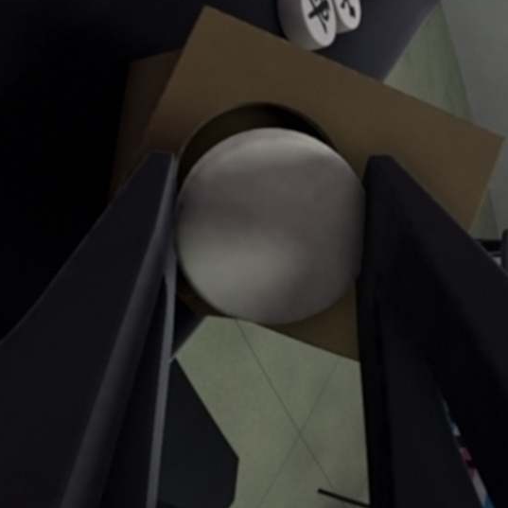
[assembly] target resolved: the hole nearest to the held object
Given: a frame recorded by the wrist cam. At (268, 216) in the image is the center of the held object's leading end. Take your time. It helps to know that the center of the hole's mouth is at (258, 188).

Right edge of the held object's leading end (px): (356, 213)
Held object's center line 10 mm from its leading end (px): (273, 234)
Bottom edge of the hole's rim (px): (258, 274)
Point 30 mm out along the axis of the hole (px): (266, 207)
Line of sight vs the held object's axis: 14.8°

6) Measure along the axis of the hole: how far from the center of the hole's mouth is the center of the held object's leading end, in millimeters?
Hard to tell from nearly end-on: about 0 to 6 mm. A side view would help.
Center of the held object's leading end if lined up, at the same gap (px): (259, 190)
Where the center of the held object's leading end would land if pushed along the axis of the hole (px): (267, 212)

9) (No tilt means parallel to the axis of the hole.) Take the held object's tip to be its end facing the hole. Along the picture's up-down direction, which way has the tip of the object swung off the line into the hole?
Upward

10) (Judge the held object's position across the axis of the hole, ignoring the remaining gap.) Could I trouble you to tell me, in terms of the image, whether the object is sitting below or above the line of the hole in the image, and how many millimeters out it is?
Below, 4 mm

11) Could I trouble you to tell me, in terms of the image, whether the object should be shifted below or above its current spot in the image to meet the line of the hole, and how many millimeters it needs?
Above, 4 mm
